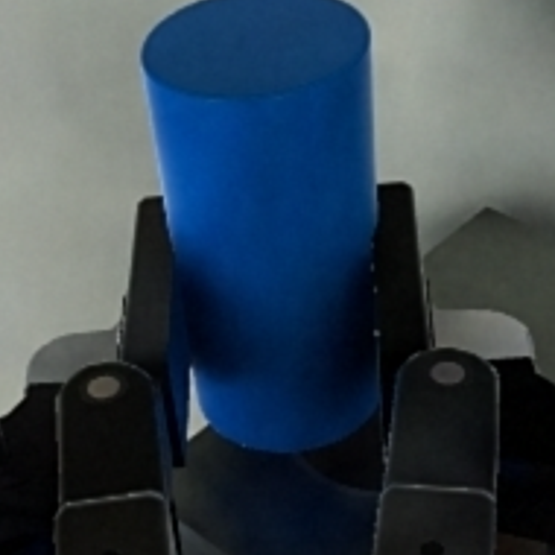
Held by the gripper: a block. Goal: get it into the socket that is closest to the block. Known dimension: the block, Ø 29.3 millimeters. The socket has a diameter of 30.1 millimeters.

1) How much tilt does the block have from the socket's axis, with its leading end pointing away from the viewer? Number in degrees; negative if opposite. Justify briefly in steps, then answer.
If it were straight, the block would be seen about 46° from end-on
It's seen about 47° from end-on
Its rear end leans 47 - 46 = 1° away from the viewer, so its leading end points toward the viewer
Answer: -1
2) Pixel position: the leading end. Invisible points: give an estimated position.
[289, 386]
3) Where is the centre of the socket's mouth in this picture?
[384, 422]
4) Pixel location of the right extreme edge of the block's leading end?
[383, 381]
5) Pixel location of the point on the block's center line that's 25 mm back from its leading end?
[276, 259]
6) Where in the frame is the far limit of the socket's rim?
[379, 359]
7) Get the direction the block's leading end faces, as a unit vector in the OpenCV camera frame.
[0.11, 0.74, 0.67]
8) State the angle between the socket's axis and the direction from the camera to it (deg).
45
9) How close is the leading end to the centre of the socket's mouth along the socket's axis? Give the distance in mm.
9.6 mm
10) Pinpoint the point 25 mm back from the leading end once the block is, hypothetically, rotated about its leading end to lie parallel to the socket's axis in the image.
[279, 261]
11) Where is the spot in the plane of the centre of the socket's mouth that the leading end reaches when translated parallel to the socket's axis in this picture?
[292, 429]
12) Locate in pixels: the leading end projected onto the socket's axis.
[384, 379]
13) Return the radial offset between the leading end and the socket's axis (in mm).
14.9
